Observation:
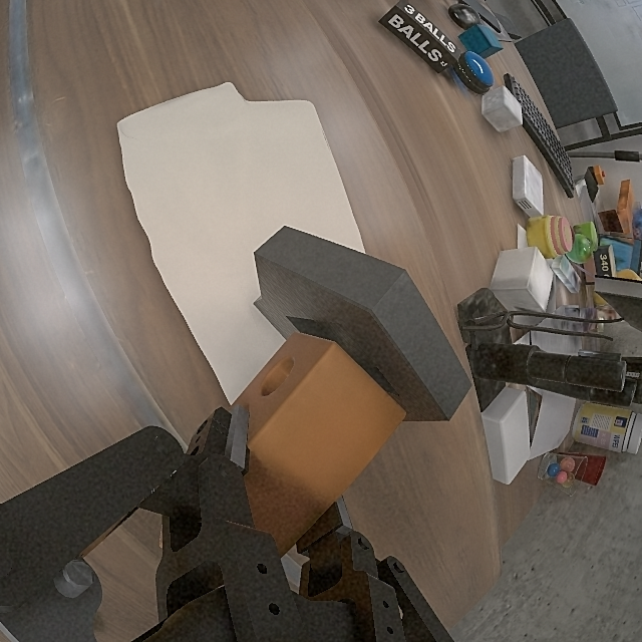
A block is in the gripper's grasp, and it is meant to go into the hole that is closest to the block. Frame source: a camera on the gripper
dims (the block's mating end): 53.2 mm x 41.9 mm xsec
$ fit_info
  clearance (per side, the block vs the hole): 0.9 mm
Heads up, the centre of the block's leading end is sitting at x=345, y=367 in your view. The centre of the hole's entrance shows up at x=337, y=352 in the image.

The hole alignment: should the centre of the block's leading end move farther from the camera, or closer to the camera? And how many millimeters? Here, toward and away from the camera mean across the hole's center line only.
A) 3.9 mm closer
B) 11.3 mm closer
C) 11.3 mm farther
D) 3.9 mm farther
C
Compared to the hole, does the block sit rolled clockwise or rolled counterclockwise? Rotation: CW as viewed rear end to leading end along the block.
Counterclockwise
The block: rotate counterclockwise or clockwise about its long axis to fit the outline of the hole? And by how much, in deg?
Clockwise, 7°
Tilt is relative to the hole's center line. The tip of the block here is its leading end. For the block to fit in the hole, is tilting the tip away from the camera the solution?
Yes
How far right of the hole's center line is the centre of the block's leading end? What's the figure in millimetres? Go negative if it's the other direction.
+6.8
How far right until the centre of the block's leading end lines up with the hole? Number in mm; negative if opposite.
-6.8
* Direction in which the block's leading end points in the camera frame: [0.65, -0.73, 0.20]
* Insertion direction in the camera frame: [0.65, -0.70, 0.29]
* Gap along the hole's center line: 5.6 mm
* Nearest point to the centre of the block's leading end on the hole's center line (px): x=329, y=361
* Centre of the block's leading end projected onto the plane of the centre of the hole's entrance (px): x=353, y=357
